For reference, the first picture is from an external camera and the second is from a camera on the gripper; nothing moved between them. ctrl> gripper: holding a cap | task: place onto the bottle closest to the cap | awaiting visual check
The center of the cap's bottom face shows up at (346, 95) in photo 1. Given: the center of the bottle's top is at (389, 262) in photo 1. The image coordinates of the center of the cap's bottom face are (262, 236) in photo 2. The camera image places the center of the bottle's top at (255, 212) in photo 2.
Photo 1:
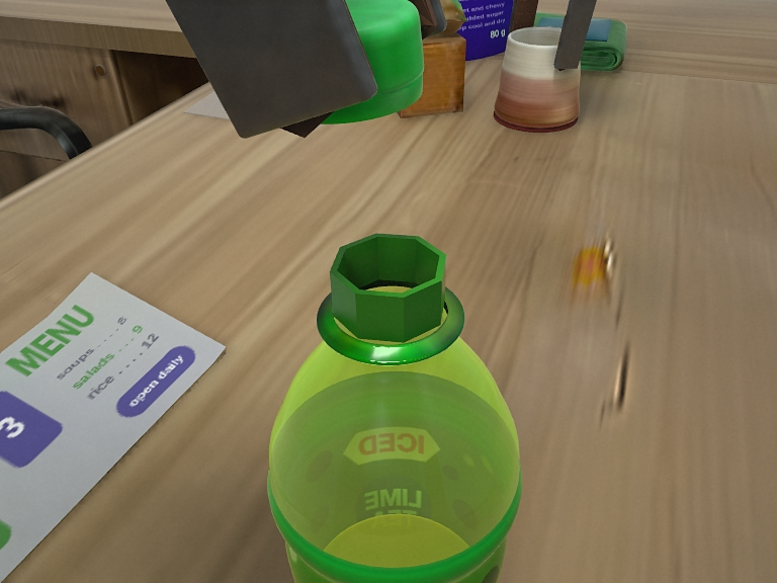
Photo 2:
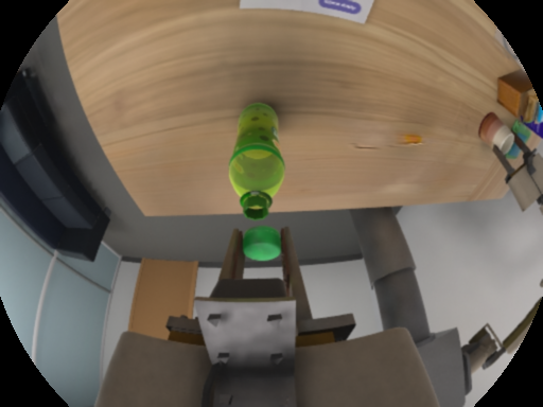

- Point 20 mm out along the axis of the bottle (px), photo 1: (386, 174)
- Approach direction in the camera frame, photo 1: [0.02, 0.81, 0.58]
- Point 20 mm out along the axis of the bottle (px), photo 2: (255, 230)
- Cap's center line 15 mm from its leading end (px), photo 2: (262, 252)
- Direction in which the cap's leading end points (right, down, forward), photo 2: [-0.02, -0.73, 0.69]
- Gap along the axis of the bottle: 32.1 mm
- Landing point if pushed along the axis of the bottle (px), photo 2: (261, 205)
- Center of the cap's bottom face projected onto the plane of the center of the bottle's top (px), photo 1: (355, 240)
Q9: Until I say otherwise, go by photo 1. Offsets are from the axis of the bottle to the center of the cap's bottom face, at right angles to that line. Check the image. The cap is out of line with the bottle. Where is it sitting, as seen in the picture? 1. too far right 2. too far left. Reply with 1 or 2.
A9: 2
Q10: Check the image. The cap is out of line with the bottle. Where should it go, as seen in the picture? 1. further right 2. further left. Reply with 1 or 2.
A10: 1
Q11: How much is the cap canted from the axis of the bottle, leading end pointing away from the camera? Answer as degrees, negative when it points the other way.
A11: -0.7
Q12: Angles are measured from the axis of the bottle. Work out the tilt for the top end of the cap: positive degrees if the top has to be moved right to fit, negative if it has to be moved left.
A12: +3.4°
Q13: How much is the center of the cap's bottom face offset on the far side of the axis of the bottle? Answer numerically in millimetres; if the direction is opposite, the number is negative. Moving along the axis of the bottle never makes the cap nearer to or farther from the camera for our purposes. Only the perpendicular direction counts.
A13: +9.6
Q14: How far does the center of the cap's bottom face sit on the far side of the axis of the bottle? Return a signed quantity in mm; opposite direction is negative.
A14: +9.6
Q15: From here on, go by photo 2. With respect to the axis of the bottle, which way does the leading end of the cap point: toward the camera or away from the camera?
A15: Away
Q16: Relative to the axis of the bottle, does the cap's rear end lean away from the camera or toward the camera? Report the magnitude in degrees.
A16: Toward, 3.3°
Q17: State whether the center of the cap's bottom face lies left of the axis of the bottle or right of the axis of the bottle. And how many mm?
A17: Right, 5.4 mm
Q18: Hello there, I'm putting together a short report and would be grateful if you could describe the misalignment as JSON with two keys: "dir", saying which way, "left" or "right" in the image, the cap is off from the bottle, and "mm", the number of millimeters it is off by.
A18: {"dir": "right", "mm": 5.4}
